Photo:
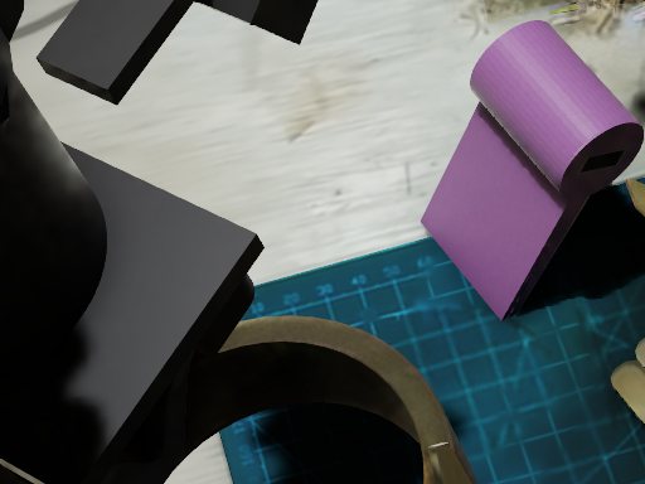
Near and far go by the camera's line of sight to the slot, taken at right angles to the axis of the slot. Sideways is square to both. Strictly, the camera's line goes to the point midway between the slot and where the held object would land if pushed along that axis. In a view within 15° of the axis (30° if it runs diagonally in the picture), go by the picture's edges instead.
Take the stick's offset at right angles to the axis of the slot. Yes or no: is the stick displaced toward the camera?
Yes
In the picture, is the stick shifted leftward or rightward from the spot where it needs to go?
It's shifted rightward.
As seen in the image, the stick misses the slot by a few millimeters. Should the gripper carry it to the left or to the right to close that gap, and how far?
To the left, 1.5 mm
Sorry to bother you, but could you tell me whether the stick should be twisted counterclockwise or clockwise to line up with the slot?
Clockwise
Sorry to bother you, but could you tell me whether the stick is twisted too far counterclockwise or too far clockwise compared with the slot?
Counterclockwise
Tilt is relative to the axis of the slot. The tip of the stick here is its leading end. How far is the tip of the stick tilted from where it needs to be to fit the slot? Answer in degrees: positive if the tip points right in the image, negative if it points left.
-6°
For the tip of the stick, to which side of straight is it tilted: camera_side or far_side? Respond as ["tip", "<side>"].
["tip", "far_side"]
